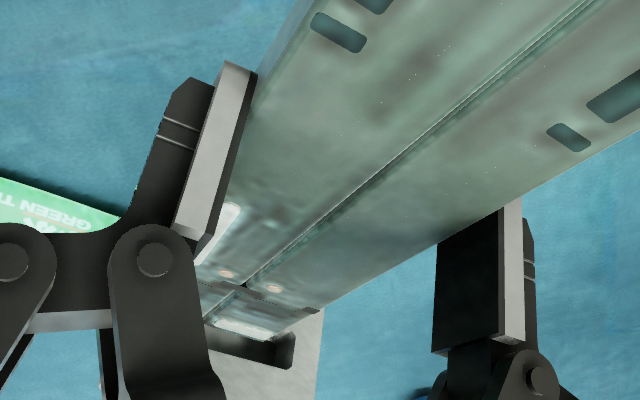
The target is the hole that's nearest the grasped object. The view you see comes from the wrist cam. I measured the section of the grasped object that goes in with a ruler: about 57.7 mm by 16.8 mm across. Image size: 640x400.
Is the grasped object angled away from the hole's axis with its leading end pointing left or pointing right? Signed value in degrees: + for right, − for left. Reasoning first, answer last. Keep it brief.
Leading end at [202, 307]
50 mm back along its center line: [243, 271]
If it were straight, that would be at [249, 265]
The difference has a component of 5.9 px left
At about 2.79 px/mm, that's 5.9 / 2.79 = 2.1 mm
Its back end leans asin(2.1 / 50) = 2° that way, so its leading end points right
So: +2
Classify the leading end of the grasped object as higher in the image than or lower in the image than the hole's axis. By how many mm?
Higher, 7.1 mm
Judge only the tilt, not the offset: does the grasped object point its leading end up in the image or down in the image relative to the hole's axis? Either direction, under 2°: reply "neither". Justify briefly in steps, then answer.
Leading end at [202, 307]
50 mm back along its center line: [243, 271]
If it were straight, that would be at [249, 265]
The difference has a component of 7.0 px down in the image
At about 2.74 px/mm, that's 7.0 / 2.74 = 2.6 mm
Its back end leans asin(2.6 / 50) = 3° that way, so its leading end points up in the image
So: Up
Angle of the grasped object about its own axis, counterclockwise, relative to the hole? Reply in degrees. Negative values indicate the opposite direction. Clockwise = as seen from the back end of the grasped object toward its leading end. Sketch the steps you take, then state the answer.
Across its leading end, its midline runs from [134, 286] to [265, 326]
Matched to the hole, that would run from [134, 288] to [265, 324]
So it's rolled about 1° clockwise
So: -1
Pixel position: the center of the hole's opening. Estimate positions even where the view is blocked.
[232, 334]
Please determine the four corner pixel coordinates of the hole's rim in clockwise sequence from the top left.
[171, 295], [296, 332], [291, 371], [160, 336]
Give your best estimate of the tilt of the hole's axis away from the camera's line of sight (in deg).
25°
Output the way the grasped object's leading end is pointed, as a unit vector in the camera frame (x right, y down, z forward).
[-0.44, 0.39, 0.81]
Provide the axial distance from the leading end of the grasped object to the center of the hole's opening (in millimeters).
7.3 mm
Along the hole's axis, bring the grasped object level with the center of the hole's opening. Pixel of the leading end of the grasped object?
[197, 312]
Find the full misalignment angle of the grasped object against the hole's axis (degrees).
4°
